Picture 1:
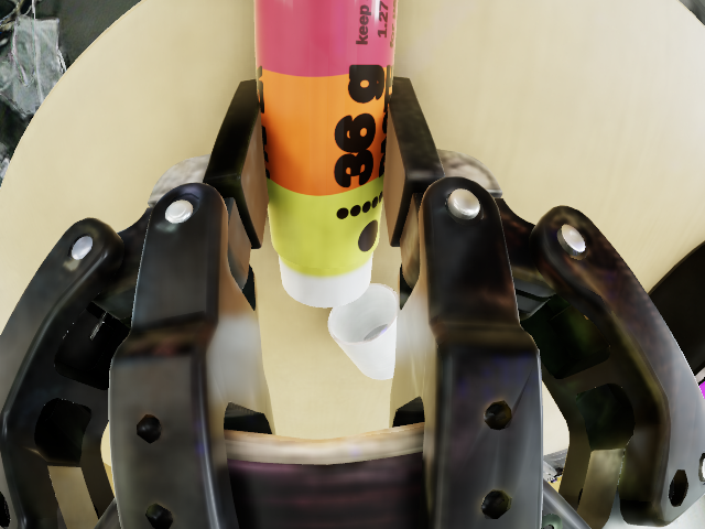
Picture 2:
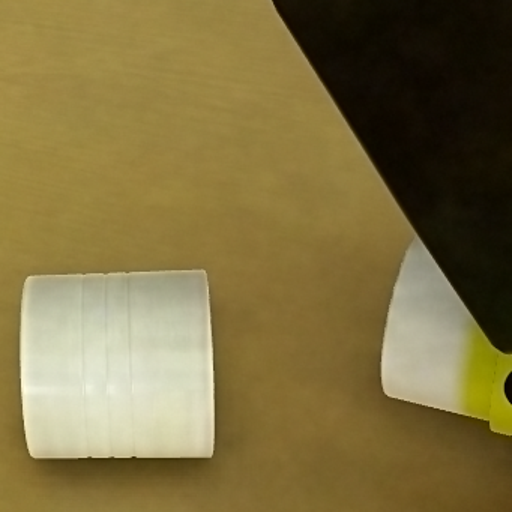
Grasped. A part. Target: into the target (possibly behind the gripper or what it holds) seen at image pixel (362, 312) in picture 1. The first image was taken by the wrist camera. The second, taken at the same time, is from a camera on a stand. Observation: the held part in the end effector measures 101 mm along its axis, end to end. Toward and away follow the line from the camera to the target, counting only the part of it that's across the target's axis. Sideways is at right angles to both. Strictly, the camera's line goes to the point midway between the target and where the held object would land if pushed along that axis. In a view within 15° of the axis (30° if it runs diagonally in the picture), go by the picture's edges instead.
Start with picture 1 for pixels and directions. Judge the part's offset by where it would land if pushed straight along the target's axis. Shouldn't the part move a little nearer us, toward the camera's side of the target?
No
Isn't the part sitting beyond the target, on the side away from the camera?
No
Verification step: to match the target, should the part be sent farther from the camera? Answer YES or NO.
YES
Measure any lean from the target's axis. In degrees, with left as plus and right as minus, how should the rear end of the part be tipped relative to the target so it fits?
+24.5°
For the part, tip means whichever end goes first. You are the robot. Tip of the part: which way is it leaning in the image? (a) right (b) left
b
